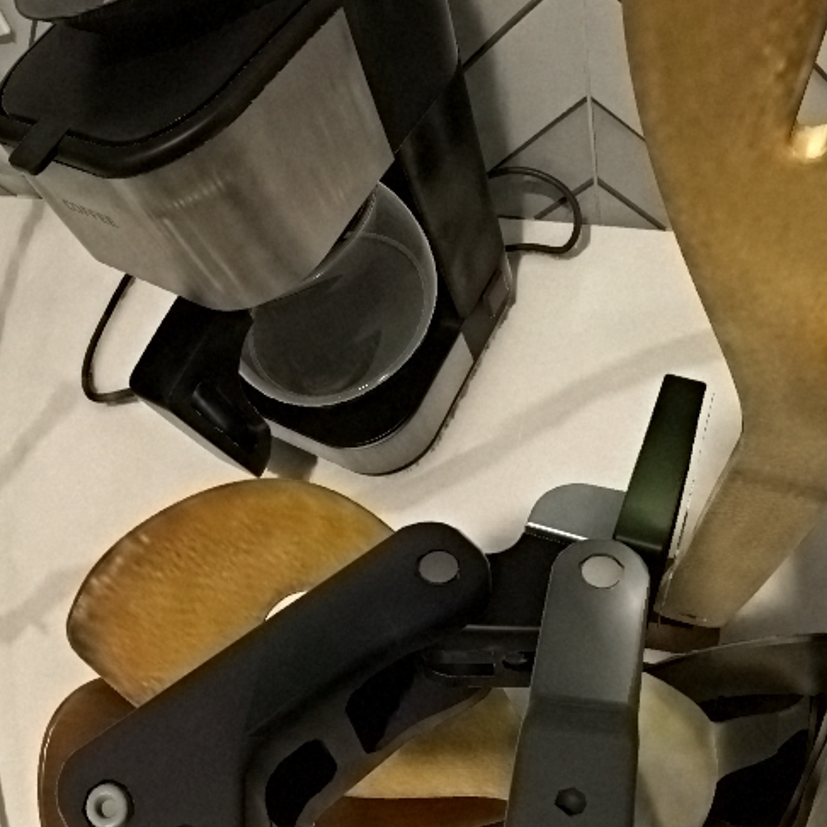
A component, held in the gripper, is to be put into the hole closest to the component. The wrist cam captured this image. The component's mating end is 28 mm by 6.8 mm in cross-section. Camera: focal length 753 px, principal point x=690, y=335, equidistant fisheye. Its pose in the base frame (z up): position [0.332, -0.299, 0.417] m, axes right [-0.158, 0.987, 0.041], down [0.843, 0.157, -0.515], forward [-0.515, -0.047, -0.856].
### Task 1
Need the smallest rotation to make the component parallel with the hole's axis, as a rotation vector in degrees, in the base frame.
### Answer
[3, 0, 0]
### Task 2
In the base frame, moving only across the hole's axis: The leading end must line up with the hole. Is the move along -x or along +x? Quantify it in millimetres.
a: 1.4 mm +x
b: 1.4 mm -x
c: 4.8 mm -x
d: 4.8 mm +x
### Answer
c
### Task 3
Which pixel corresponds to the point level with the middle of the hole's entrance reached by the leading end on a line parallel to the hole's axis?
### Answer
x=683, y=626
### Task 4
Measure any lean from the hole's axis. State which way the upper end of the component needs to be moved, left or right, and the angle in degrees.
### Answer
Left, 3 degrees
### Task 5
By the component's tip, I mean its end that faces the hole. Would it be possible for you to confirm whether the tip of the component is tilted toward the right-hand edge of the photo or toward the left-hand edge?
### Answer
It is tilted toward the left-hand edge.
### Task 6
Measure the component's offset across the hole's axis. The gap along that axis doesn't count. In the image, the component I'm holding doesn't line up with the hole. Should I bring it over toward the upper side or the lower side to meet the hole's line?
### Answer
upper
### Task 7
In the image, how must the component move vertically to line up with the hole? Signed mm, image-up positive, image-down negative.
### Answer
+6.6 mm
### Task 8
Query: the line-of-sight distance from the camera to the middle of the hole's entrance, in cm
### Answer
32.1 cm
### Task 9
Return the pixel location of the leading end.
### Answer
x=685, y=615
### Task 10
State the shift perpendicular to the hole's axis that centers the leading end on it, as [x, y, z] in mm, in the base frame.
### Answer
[-4.8, -11.6, 0.0]
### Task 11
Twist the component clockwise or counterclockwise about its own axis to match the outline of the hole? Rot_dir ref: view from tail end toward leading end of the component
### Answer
Counterclockwise
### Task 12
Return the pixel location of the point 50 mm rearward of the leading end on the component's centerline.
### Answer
x=700, y=590
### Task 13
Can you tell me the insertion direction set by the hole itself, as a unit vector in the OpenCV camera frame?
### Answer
[-0.04, 0.52, 0.86]
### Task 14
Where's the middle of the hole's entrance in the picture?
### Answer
x=657, y=610
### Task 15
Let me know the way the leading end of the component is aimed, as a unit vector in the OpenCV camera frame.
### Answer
[-0.10, 0.50, 0.86]
